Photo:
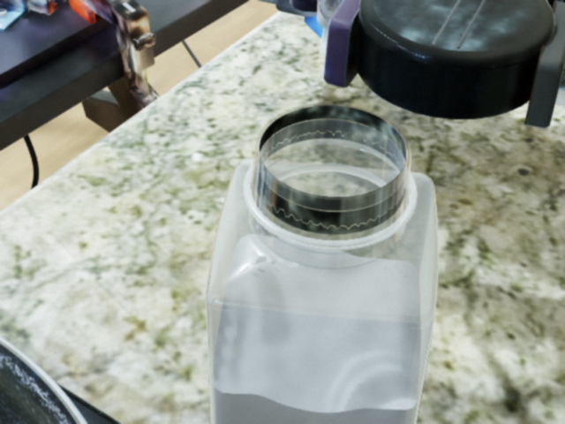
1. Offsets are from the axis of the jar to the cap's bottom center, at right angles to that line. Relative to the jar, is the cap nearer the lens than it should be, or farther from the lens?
Farther
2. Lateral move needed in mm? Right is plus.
-32 mm
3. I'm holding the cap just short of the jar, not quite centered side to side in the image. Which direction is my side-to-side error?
Rightward.
